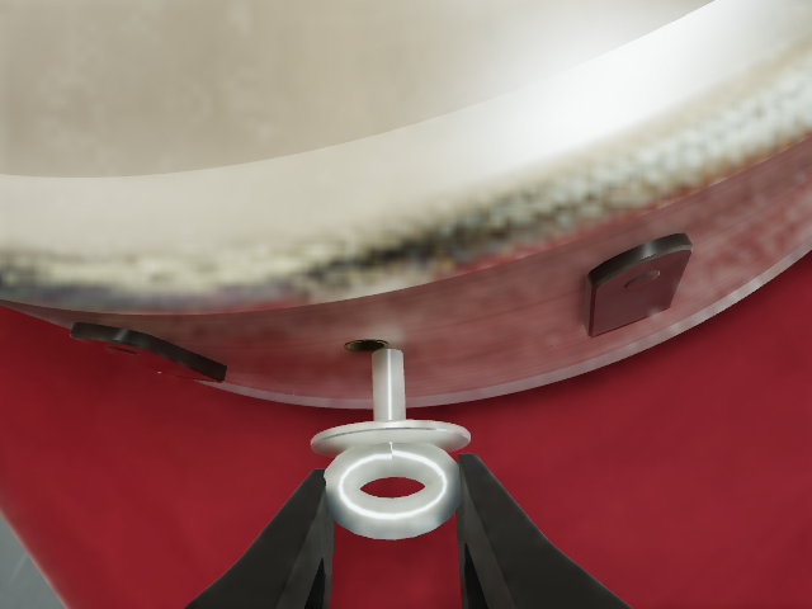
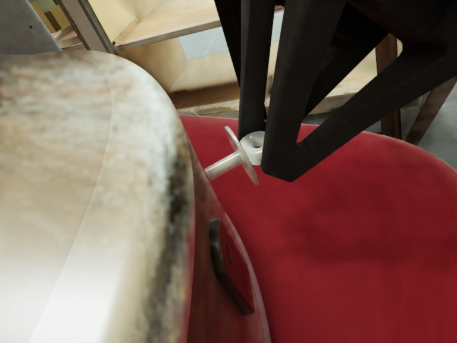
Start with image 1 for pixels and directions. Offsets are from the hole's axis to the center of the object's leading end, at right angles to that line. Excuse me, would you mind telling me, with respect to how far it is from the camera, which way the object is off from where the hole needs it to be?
Too far from the camera

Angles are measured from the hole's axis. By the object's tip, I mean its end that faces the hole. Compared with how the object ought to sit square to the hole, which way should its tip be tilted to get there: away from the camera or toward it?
Toward it

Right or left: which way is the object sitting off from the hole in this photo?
right

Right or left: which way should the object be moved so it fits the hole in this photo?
left
